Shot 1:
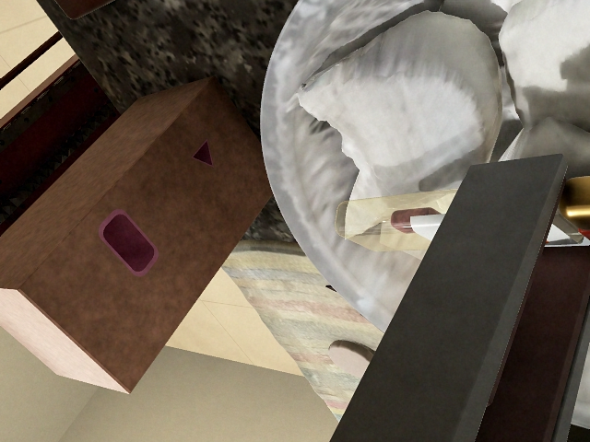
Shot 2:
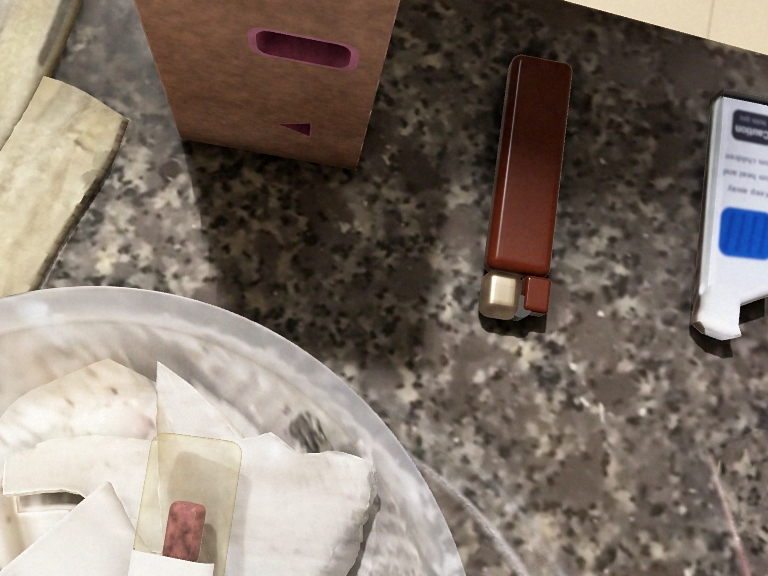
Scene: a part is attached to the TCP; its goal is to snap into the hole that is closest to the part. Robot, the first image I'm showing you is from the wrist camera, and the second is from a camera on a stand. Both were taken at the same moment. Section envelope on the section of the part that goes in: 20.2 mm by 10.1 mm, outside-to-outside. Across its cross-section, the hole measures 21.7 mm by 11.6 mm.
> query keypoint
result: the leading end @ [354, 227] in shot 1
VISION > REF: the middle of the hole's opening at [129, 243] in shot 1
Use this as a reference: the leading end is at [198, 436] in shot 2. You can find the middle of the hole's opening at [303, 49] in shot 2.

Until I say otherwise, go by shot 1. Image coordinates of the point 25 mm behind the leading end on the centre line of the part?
[432, 221]
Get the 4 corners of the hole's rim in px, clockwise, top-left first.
[120, 209], [157, 252], [138, 275], [99, 233]
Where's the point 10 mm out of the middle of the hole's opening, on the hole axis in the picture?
[145, 242]
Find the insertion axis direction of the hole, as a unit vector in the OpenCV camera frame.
[-0.73, 0.03, 0.68]
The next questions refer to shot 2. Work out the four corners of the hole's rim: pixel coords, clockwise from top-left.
[255, 28], [352, 47], [348, 69], [256, 52]
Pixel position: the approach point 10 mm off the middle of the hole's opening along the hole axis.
[296, 90]
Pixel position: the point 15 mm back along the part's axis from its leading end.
[187, 506]
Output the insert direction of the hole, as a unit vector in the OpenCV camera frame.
[0.15, -0.97, 0.20]
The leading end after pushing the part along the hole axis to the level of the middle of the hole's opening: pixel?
[268, 67]
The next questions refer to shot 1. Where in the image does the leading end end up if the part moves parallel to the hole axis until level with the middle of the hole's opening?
[164, 233]
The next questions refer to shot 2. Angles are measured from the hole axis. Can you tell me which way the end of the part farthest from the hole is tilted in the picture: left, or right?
Right
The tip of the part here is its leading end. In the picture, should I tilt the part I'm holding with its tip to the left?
No
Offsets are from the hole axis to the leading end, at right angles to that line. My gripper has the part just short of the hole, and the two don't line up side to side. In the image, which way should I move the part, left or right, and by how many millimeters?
Right, 7 mm
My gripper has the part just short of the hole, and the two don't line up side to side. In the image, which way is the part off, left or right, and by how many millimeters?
Left, 7 mm
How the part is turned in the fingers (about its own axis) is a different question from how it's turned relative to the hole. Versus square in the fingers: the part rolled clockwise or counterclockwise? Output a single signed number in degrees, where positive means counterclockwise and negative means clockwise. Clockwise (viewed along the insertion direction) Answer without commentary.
27
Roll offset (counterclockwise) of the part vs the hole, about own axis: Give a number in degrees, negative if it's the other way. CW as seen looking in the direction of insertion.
28
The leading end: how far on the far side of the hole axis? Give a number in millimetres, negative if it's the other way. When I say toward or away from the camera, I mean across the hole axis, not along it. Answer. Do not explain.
13
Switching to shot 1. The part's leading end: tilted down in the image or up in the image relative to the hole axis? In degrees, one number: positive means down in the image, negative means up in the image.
2
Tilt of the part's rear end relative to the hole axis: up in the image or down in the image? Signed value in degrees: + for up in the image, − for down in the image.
2
